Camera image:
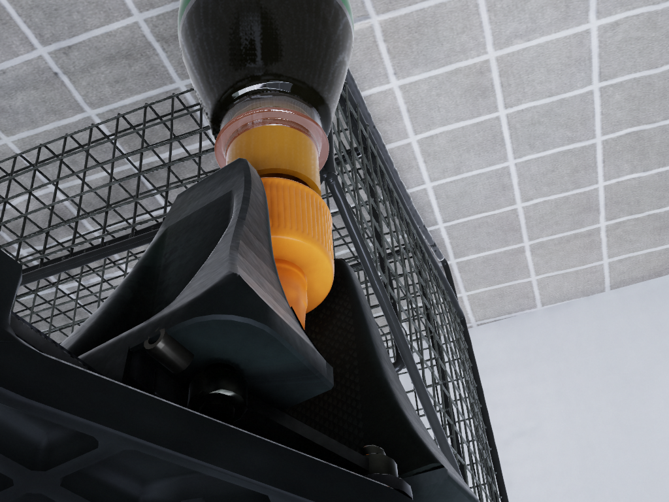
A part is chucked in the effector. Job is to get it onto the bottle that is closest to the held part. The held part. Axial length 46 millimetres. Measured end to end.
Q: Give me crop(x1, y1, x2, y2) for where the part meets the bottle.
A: crop(160, 100, 370, 310)
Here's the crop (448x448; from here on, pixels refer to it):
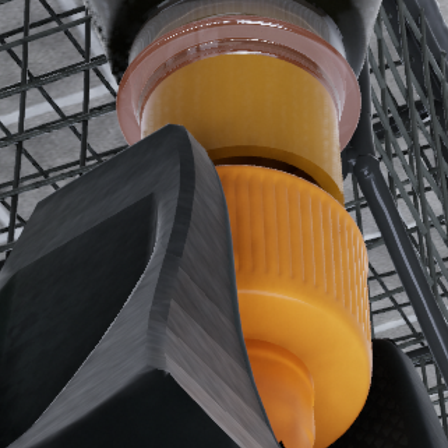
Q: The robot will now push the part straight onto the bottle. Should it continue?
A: Not yet. Tilt the part's rear end 9° away from the camera, pivoting on its leading end. Move the part 1.6 mm right and 2.3 mm away from the camera. Then slide it straight on.
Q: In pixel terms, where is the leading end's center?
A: [233, 269]
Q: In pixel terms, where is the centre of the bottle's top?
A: [244, 216]
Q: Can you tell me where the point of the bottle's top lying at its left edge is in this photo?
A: [140, 220]
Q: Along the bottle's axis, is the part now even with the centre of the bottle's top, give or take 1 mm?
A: no
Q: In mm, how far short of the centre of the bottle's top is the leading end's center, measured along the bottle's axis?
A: 10.3 mm
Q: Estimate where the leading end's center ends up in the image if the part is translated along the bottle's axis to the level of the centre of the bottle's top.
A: [230, 204]
